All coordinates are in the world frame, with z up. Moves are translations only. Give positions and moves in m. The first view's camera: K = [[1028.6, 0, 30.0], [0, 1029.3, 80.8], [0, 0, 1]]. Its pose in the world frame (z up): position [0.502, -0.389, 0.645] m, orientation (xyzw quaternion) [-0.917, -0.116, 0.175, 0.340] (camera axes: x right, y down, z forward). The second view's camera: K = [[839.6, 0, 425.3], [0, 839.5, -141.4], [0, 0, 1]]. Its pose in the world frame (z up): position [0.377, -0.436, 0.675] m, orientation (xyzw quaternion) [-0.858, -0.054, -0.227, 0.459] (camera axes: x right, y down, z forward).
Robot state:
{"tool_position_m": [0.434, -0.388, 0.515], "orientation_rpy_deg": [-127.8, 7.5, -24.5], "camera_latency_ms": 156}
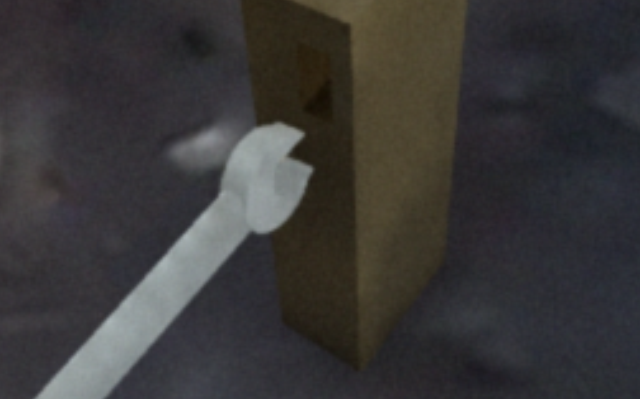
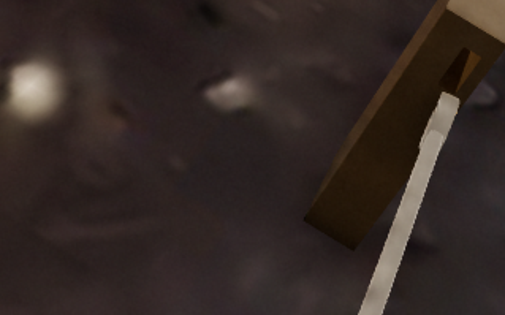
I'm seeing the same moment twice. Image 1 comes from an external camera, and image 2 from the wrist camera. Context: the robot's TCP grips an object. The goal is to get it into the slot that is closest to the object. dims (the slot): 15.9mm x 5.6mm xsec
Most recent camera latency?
156 ms
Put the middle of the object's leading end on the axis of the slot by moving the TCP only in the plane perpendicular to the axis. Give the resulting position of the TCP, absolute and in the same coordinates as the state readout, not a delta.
[0.433, -0.388, 0.521]
